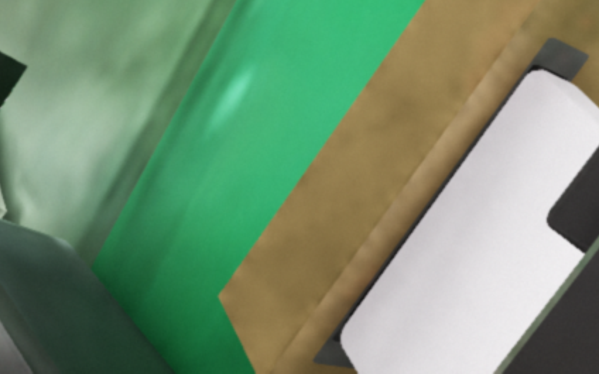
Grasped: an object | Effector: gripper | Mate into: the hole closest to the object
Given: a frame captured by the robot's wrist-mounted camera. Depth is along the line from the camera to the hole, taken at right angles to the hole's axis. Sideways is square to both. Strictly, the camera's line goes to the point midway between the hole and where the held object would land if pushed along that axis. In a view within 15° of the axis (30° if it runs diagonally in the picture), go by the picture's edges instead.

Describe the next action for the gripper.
Shift the object 2 mm further from the camera. Then push it straight in.
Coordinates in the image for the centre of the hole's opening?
[448, 211]
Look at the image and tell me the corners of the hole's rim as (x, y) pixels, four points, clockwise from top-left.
[534, 62], [569, 79], [369, 346], [330, 340]
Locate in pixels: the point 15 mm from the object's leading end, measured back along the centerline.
[488, 258]
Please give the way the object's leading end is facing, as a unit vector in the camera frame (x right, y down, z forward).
[-0.50, -0.51, 0.70]
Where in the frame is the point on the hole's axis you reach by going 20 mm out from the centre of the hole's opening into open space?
[501, 281]
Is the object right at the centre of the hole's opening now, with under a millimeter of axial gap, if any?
Yes
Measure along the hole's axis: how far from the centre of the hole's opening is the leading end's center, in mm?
1 mm
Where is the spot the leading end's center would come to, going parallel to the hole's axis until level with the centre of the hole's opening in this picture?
[446, 205]
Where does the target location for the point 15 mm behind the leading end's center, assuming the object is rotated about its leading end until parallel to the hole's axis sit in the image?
[487, 259]
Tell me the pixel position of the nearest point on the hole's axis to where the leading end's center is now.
[449, 213]
